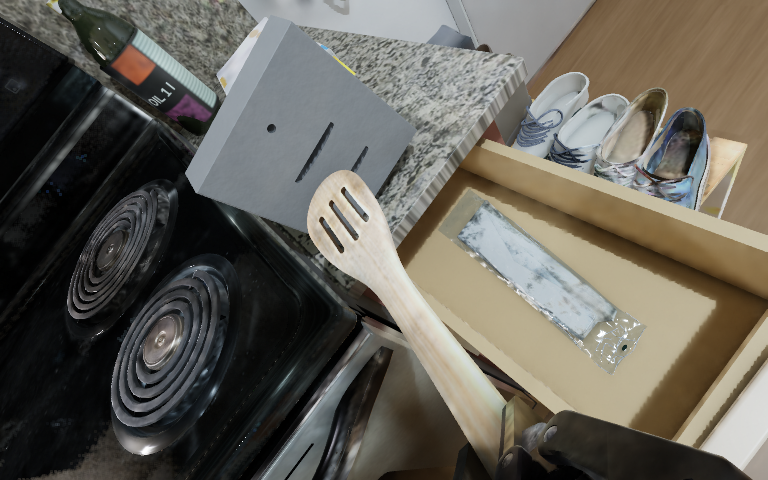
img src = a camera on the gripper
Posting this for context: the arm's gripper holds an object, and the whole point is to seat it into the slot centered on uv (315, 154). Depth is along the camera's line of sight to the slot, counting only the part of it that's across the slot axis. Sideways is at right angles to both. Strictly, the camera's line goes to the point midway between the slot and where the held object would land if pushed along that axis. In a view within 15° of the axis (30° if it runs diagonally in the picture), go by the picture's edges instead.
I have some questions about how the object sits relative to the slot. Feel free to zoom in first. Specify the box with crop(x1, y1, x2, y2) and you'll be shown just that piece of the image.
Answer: crop(240, 60, 610, 430)
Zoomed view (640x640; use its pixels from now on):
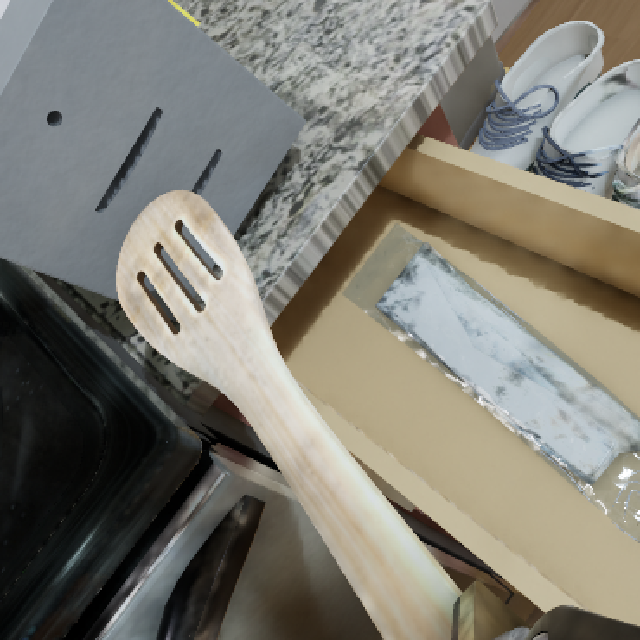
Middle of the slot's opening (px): (130, 162)
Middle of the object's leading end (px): (139, 219)
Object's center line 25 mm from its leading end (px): (159, 248)
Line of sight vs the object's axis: 36°
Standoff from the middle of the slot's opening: 33.1 mm
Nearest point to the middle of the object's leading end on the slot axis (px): (163, 188)
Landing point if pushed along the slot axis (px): (108, 190)

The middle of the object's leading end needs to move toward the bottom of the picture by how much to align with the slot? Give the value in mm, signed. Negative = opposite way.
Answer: -17.3

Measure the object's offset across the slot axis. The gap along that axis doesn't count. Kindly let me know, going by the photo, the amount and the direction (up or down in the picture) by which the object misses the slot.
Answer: Down, 17.3 mm

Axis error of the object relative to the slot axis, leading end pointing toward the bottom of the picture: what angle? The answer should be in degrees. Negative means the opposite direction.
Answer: -8

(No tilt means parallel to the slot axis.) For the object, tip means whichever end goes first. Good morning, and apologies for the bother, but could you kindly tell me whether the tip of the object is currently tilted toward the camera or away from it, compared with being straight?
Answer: Away

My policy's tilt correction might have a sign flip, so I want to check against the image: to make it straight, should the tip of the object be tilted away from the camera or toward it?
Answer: The tip should be tilted toward the camera.
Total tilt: 8°
